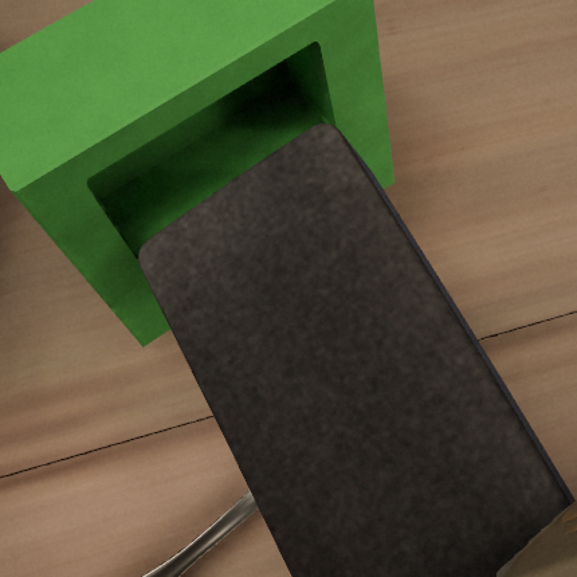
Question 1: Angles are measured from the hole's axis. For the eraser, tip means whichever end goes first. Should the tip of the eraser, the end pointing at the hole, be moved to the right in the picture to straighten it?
No
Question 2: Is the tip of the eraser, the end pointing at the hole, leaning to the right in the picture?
Yes
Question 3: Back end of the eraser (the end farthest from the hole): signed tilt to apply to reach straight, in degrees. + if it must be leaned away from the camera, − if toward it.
-7.1°
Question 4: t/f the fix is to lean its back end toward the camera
true
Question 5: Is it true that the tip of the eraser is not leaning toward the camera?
No
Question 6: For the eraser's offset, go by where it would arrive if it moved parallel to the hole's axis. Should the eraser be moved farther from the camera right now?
No
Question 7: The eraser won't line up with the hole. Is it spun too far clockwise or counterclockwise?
It's spun 16.3° too far counterclockwise.
